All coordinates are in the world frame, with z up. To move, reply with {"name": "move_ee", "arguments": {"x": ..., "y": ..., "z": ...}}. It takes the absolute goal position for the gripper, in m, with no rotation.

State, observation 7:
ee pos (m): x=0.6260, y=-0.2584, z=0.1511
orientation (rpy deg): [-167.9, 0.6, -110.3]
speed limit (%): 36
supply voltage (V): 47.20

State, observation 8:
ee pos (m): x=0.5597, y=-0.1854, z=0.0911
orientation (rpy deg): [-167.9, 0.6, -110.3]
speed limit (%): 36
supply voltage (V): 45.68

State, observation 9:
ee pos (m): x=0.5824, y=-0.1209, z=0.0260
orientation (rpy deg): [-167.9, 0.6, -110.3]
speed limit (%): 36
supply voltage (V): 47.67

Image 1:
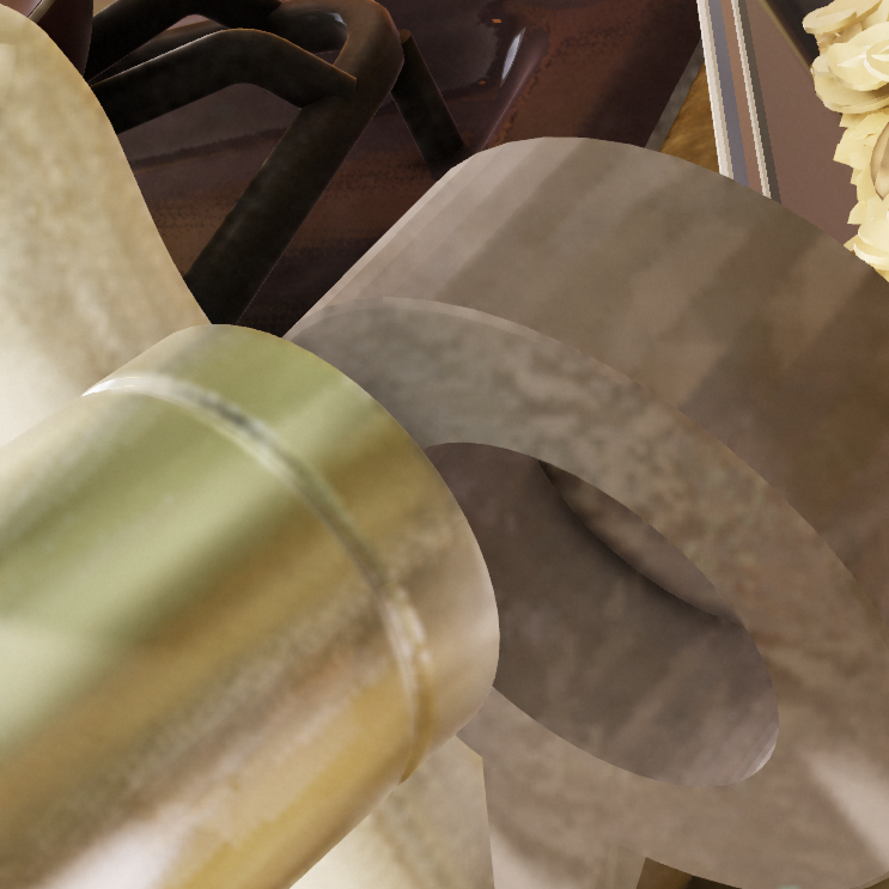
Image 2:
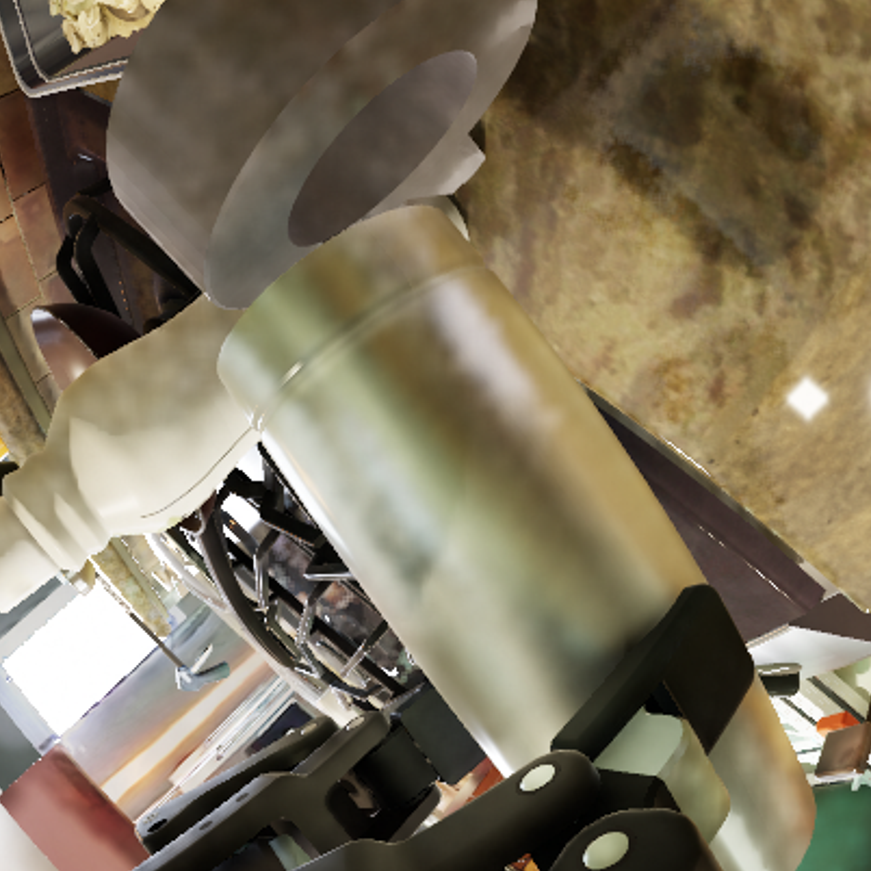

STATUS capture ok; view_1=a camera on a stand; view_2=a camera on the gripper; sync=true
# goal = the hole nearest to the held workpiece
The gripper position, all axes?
x=0.5824, y=-0.1209, z=0.0260

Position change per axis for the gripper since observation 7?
x=-0.0436, y=0.1375, z=-0.1251
